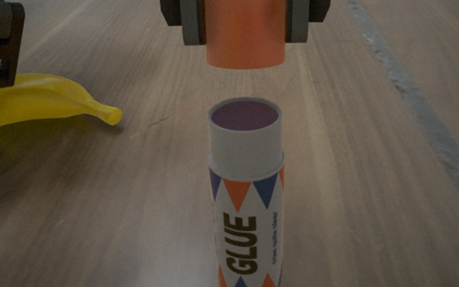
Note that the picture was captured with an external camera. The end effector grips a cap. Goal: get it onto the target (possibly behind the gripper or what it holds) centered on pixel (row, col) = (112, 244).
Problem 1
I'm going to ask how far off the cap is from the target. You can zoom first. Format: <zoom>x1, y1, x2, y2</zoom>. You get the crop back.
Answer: <zoom>150, 0, 340, 190</zoom>
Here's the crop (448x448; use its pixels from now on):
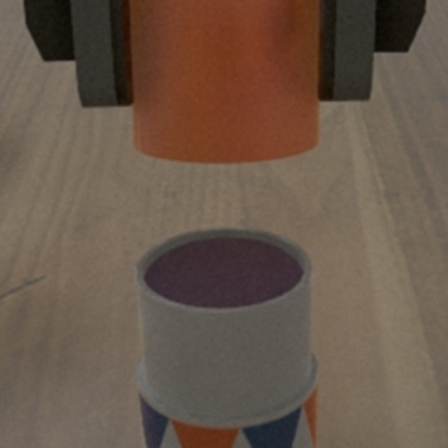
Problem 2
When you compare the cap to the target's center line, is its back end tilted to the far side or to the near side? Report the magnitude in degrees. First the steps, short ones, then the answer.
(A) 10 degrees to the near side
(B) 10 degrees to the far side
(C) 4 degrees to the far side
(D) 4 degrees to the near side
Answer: Bottom at (225, 142)
10 mm back along its center line: (225, 73)
If it were straight, that would be at (224, 76)
The difference has a component of 4.0 px to the far side
At about 2.32 px/mm, that's 4.0 / 2.32 = 1.7 mm
Its back end leans asin(1.7 / 10) = 10° that way, so its bottom points to the near side
So: B
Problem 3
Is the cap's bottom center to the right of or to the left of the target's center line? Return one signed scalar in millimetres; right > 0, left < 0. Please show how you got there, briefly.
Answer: Bottom at (225, 142), target at (223, 266)
Gap along the axis ≈ 12.0 mm
Pushed straight on, it lands at (228, 216)
Its miss has a component of 6.2 px right
Scale that way ≈ 6.83 px/mm
Offset = 6.2 / 6.83 = 0.9 mm
So: +0.9
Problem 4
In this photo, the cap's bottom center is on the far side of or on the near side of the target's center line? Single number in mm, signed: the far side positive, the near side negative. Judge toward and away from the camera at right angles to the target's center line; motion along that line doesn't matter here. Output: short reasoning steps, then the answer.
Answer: Bottom at (225, 142), target at (223, 266)
Gap along the axis ≈ 12.0 mm
Pushed straight on, it lands at (228, 216)
Its miss has a component of 49.4 px to the far side
Scale that way ≈ 3.13 px/mm
Offset = 49.4 / 3.13 = 15.8 mm
So: +15.8
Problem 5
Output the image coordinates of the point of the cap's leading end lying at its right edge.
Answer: (318, 140)
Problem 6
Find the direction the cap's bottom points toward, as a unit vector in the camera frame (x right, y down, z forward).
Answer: [0.02, 0.92, 0.38]
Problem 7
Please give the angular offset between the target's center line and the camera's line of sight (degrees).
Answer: 62
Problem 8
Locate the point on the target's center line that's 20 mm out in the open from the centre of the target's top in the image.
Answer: (219, 131)
